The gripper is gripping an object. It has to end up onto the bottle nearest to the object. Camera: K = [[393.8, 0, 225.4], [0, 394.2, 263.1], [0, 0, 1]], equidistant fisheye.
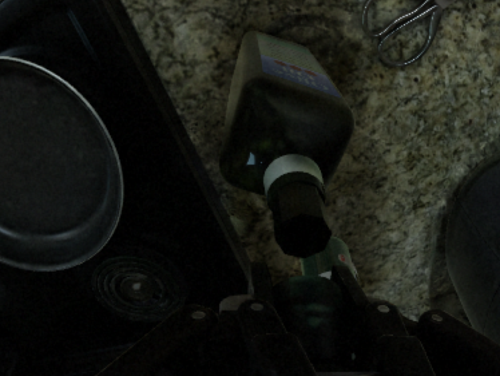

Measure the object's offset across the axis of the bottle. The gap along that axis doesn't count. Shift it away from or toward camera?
Toward
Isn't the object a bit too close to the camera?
No
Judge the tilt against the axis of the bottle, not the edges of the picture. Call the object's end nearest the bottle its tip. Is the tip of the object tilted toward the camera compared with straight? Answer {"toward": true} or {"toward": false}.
{"toward": true}
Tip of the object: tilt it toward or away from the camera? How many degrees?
Away, 7°
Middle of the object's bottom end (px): (303, 299)
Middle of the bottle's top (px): (303, 236)
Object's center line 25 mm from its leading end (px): (309, 355)
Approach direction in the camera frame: [0.04, -0.67, 0.74]
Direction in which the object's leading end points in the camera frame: [0.02, -0.76, 0.65]
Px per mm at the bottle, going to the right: 2.3
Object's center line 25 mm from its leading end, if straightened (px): (309, 350)
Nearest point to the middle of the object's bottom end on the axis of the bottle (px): (311, 285)
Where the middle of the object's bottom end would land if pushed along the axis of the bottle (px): (297, 250)
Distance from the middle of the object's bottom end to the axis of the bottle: 7.9 mm
